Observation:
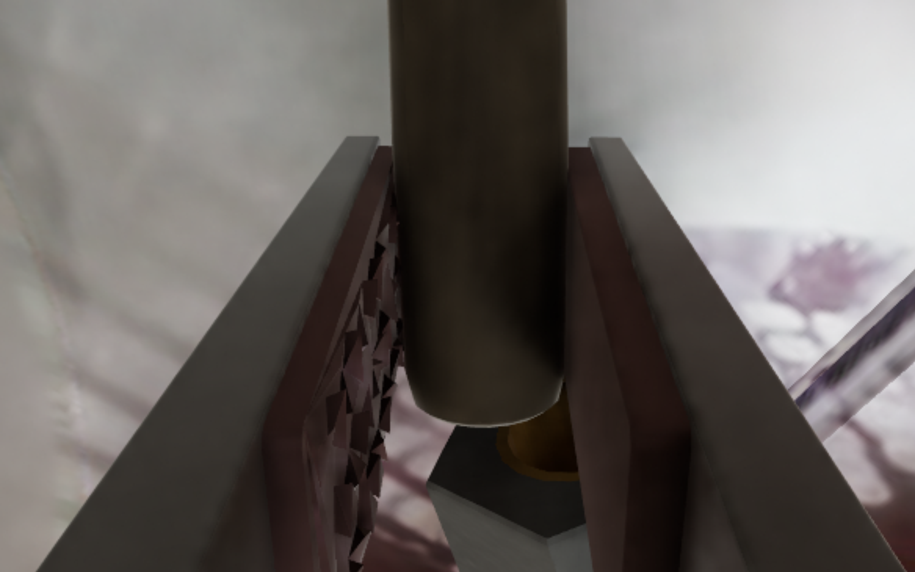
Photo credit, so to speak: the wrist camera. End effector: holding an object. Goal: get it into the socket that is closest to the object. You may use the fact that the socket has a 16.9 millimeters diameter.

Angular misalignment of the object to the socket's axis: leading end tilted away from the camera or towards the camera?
towards
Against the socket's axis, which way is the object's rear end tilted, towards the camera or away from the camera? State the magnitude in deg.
away, 10 deg
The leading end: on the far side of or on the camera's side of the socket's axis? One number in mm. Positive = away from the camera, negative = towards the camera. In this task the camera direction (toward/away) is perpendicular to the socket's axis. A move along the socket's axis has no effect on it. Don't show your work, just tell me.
-0.7
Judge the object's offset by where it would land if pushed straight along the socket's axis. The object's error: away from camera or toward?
Toward the camera.
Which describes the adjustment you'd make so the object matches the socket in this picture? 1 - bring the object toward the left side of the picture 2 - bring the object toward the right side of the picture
2
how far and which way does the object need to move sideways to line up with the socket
9.3 mm right
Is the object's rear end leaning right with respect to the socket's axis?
yes
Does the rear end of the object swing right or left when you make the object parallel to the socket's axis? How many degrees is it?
left, 16 deg
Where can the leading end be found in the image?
(486, 404)
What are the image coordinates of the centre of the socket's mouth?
(586, 419)
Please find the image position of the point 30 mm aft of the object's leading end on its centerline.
(480, 97)
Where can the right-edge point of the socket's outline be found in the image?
(664, 395)
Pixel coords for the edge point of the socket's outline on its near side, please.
(604, 466)
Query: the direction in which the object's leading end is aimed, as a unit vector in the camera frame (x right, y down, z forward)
[0.01, 0.96, 0.27]
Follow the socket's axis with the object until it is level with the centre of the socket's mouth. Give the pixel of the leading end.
(502, 450)
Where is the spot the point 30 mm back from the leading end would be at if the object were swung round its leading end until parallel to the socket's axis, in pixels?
(390, 120)
